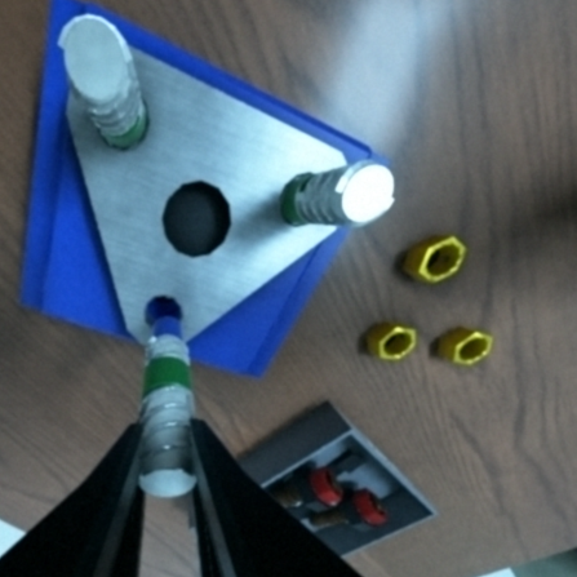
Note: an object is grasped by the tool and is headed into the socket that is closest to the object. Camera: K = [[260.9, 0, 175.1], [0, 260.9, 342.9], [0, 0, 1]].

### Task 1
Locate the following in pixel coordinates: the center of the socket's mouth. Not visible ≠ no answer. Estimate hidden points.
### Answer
(163, 314)
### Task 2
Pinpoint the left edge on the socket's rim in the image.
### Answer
(143, 313)
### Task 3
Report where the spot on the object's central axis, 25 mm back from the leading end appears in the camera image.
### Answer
(167, 353)
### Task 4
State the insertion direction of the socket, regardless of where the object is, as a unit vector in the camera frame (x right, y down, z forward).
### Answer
[-0.02, -0.44, 0.90]
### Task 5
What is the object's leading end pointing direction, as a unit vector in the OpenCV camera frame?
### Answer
[-0.02, -0.58, 0.81]
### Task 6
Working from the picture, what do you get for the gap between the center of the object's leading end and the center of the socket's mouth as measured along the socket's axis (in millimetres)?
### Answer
10.0
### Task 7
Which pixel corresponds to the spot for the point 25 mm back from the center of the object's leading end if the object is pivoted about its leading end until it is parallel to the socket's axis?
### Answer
(166, 346)
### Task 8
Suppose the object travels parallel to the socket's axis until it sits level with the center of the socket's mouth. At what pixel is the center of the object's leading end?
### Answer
(167, 319)
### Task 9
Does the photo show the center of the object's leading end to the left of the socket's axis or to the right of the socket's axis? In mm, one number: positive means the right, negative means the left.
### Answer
+2.7
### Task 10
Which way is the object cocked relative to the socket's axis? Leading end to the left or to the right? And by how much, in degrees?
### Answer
1.1 degrees left
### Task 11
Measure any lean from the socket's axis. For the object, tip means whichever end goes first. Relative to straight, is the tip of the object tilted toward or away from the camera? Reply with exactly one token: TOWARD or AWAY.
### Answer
TOWARD
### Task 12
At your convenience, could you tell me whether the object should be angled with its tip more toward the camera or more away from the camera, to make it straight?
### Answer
Away
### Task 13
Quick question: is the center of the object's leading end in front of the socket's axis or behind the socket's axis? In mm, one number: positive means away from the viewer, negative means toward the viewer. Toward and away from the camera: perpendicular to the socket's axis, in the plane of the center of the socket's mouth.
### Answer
+3.2
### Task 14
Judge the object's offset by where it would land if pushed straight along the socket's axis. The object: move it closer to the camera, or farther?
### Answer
Closer
